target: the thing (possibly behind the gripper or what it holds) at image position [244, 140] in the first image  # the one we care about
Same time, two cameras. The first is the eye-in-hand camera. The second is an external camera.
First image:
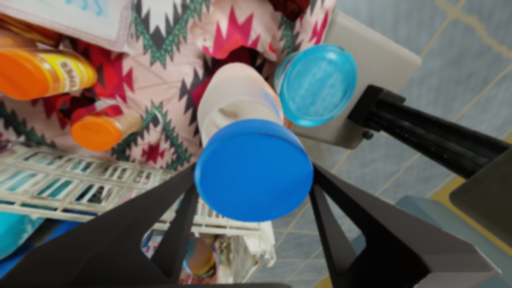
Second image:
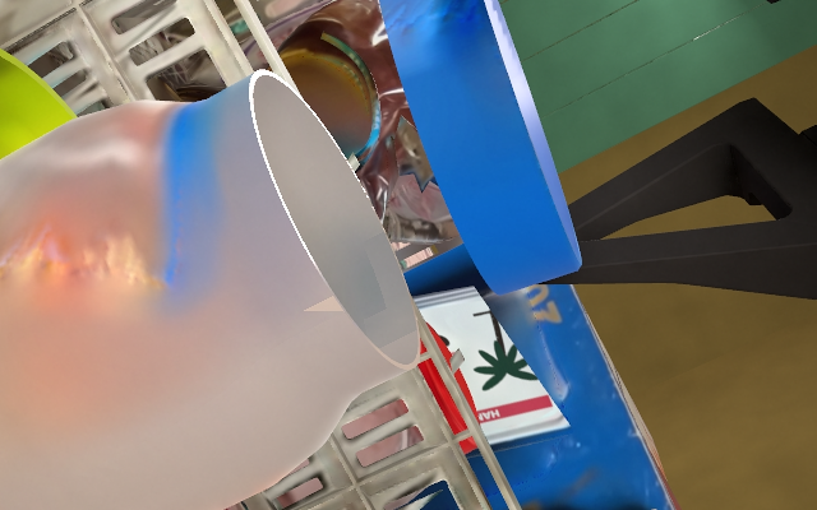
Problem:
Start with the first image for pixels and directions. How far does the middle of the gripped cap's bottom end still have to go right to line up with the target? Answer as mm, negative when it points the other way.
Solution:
-4.4
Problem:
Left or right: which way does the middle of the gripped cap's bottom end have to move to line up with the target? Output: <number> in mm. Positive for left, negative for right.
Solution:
4.4
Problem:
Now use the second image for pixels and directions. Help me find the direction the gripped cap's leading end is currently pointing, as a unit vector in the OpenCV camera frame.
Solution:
[-0.93, 0.31, 0.21]
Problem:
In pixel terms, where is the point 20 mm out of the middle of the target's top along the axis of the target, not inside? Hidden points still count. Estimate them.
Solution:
(422, 176)
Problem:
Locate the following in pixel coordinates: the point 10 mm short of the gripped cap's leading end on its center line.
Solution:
(488, 107)
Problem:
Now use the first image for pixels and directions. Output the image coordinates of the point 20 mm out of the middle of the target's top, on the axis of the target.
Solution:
(245, 153)
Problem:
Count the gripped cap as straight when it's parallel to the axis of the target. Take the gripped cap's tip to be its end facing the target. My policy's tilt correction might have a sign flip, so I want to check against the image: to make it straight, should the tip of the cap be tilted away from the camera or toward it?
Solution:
The tip should be tilted toward the camera.
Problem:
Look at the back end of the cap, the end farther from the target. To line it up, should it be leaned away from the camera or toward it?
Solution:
Away
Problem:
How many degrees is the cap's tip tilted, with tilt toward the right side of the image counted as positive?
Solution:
5.5°
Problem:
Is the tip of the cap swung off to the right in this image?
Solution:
Yes.
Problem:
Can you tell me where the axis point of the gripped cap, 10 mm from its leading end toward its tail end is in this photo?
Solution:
(254, 176)
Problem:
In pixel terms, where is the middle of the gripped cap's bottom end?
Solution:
(254, 168)
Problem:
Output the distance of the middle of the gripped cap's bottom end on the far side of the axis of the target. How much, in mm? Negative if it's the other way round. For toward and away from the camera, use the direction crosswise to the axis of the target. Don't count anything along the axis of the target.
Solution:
7.9
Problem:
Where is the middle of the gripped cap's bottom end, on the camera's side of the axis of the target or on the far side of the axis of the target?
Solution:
Far side
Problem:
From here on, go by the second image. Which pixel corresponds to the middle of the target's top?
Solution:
(342, 218)
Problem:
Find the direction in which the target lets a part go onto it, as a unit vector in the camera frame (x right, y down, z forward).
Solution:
[-0.88, 0.44, 0.19]
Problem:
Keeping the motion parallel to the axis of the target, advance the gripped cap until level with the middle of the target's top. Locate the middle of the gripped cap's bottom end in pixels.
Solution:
(329, 184)
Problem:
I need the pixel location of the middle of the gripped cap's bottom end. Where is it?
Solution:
(444, 123)
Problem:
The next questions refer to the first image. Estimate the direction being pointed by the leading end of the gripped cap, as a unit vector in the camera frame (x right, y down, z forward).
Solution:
[-0.02, -0.46, 0.89]
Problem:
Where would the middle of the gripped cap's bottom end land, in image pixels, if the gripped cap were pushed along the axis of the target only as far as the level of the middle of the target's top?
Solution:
(250, 147)
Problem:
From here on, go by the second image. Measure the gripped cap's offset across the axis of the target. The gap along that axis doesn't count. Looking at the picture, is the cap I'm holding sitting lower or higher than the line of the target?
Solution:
higher
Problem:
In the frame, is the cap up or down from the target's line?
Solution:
It's up from the line in the frame.
